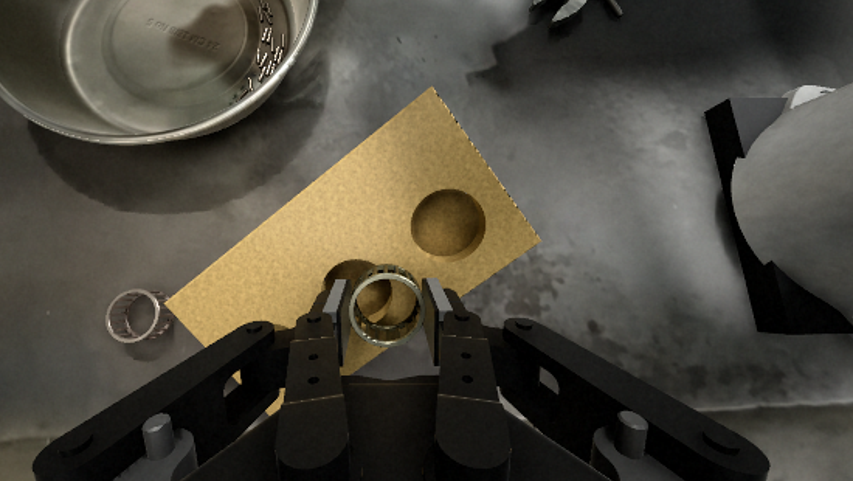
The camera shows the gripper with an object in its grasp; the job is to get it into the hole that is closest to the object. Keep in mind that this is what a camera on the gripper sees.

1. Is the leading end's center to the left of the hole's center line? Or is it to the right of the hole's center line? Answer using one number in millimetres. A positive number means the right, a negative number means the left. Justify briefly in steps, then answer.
Leading end at [386, 297], hole at [356, 293]
Gap along the axis ≈ 1.8 mm
Pushed straight in, it lands at [386, 295]
Its miss has a component of 29.9 px to the right
Scale that way ≈ 2.04 px/mm
Offset = 29.9 / 2.04 = 14.7 mm
So: 14.7
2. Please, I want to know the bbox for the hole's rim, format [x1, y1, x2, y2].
[320, 259, 392, 326]
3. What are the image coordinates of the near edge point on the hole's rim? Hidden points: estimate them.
[359, 259]
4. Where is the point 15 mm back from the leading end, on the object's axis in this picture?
[386, 308]
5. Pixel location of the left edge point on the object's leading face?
[352, 294]
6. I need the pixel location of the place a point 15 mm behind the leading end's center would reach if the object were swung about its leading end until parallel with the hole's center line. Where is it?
[386, 310]
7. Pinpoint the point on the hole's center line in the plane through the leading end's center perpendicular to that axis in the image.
[356, 295]
